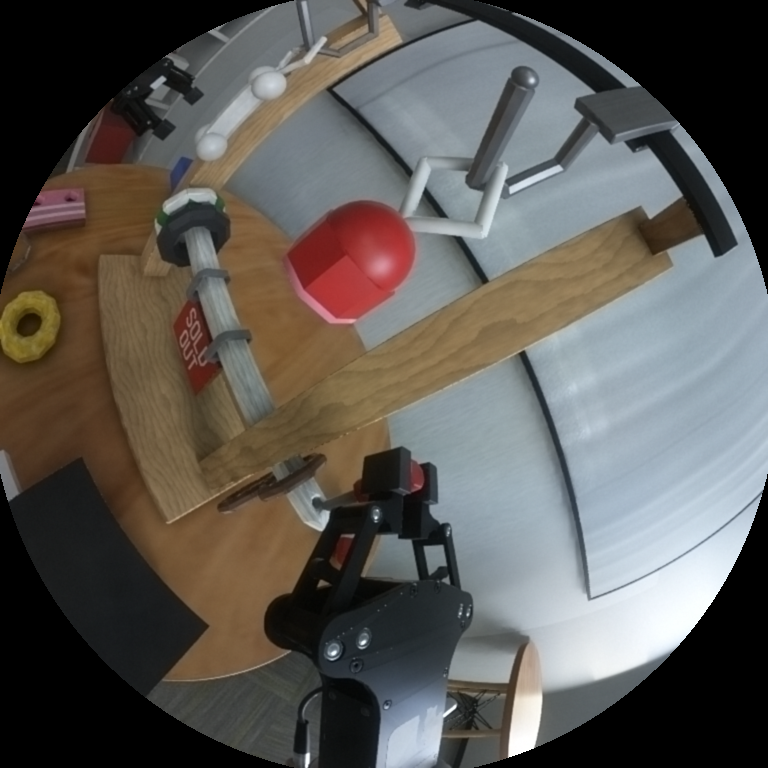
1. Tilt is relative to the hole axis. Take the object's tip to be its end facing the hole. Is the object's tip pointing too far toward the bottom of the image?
Yes
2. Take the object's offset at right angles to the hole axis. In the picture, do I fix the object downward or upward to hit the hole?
Fix it upward in the picture.
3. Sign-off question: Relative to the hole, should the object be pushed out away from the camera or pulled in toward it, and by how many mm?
Out away from the camera, 2.0 mm
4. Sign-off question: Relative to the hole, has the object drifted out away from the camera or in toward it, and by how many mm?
In toward the camera, 2.0 mm
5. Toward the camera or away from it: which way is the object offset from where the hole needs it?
Toward
